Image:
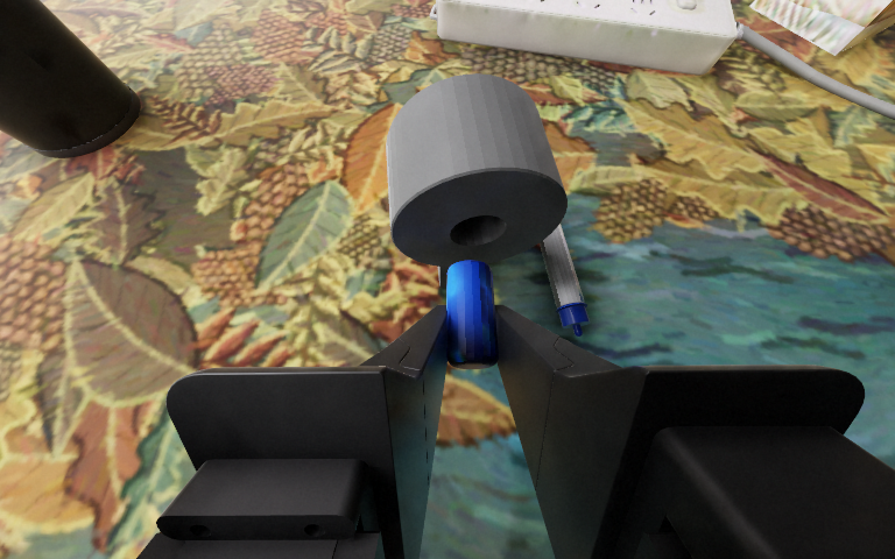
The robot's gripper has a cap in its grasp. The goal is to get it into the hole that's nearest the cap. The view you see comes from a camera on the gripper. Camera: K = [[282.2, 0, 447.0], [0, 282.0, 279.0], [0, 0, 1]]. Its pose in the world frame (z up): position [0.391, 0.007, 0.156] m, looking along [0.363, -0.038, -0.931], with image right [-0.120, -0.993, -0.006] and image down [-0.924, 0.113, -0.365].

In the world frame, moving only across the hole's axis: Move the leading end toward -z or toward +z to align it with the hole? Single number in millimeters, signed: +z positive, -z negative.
6
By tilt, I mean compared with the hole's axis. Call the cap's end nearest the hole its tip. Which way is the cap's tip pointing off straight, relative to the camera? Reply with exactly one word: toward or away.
away
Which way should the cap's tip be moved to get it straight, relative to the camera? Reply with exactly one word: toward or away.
toward
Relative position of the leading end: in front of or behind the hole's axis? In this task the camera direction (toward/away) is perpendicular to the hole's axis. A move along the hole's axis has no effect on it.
Behind
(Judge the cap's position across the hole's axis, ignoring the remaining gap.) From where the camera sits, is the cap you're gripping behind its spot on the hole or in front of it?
Behind
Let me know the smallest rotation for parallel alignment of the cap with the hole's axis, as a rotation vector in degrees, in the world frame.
[0, -5, 7]
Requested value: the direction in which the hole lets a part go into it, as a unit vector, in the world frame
[1.00, 0.00, 0.00]
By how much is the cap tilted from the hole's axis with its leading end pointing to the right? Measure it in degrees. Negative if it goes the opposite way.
6
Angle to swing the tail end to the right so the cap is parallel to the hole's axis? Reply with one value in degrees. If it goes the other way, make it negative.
6
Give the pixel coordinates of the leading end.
(469, 270)
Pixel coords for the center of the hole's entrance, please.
(477, 232)
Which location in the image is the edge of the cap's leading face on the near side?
(467, 259)
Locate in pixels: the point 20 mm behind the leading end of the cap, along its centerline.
(471, 319)
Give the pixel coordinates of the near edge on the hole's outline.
(476, 216)
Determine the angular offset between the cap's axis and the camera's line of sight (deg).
62
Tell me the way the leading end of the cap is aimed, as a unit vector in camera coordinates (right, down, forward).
[0.00, -0.90, 0.44]
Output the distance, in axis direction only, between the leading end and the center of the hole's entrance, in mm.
13
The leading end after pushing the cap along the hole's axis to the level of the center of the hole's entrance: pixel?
(464, 241)
